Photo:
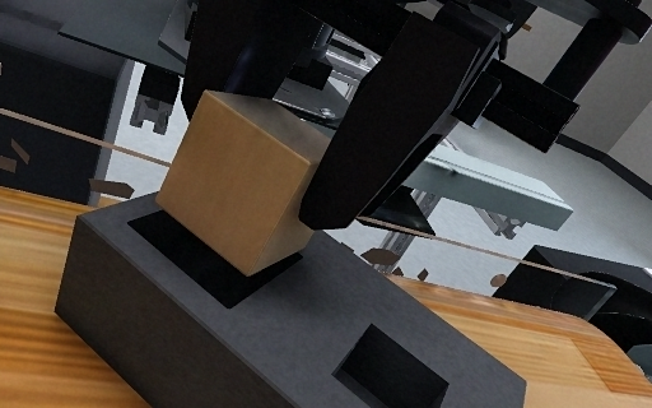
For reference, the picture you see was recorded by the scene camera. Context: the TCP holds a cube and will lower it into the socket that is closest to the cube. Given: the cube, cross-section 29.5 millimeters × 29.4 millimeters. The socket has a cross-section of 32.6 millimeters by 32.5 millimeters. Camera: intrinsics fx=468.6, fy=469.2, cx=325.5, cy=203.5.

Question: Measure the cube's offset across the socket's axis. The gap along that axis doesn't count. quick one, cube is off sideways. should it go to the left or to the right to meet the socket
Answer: to the left

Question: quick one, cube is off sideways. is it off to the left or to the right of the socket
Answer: to the right

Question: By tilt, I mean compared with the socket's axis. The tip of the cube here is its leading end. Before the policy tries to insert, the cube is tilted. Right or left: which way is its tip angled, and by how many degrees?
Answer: Left, 4 degrees

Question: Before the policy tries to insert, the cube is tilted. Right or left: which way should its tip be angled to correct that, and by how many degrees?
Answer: Right, 4 degrees

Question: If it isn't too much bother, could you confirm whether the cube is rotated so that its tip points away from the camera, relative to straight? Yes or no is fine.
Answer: No

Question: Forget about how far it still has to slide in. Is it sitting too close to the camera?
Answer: No

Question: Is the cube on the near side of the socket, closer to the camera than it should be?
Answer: No

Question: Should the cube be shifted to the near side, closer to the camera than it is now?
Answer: Yes
